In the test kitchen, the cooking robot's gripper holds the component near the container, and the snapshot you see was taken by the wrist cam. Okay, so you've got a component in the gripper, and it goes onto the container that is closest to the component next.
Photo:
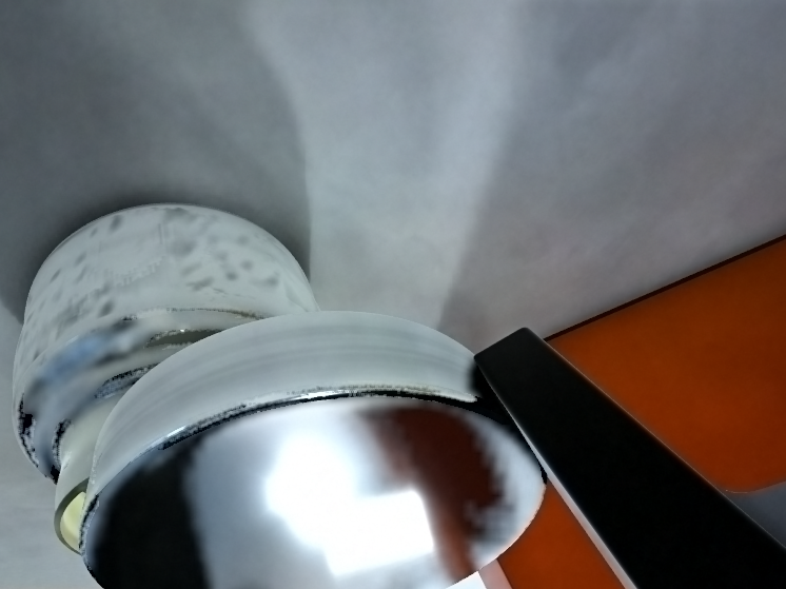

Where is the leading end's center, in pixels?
[301, 478]

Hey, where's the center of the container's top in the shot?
[204, 518]

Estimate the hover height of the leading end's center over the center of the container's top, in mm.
8 mm

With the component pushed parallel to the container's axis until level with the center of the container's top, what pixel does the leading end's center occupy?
[290, 438]

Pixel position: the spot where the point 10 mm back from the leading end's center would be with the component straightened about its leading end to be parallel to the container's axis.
[318, 537]

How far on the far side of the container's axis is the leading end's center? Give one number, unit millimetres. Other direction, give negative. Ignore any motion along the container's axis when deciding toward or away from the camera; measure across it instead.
-25

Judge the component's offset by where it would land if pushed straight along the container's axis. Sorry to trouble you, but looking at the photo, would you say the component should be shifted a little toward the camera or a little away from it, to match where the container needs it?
away

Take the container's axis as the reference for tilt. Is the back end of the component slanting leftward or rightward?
It slants leftward.

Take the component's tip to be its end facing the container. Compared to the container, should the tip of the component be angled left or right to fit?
Left.

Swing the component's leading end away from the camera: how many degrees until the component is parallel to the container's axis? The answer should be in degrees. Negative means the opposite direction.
-9

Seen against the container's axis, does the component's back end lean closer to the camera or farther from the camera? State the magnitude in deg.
Closer, 9 degrees
